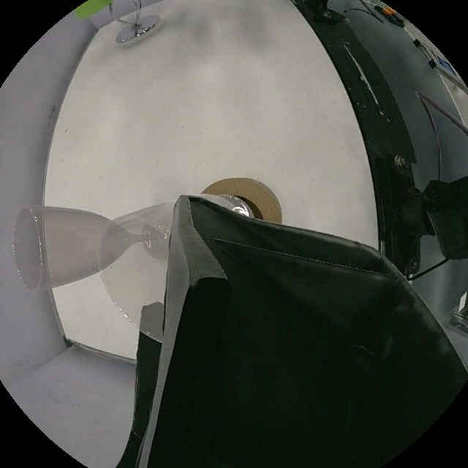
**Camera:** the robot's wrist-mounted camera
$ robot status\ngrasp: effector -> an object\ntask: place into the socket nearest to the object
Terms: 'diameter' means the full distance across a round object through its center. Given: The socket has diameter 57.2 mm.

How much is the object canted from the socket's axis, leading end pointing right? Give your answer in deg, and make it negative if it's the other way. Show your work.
Leading end at [226, 224]
50 mm back along its center line: [204, 242]
If it were straight, that would be at [205, 241]
The difference has a component of 1.3 px left
At about 1.32 px/mm, that's 1.3 / 1.32 = 1.0 mm
Its tail end leans asin(1.0 / 50) = 1° that way, so its leading end points right
=> 1
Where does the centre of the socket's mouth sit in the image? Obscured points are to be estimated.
[234, 225]
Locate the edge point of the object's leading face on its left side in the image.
[199, 222]
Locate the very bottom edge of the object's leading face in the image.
[226, 251]
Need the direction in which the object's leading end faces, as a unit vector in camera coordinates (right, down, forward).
[0.27, -0.30, 0.91]
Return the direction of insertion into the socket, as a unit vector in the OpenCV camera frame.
[0.25, -0.29, 0.92]
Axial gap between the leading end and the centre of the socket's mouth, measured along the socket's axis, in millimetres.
Unclear at this size: about 0 to 10 mm. A closer look would help.
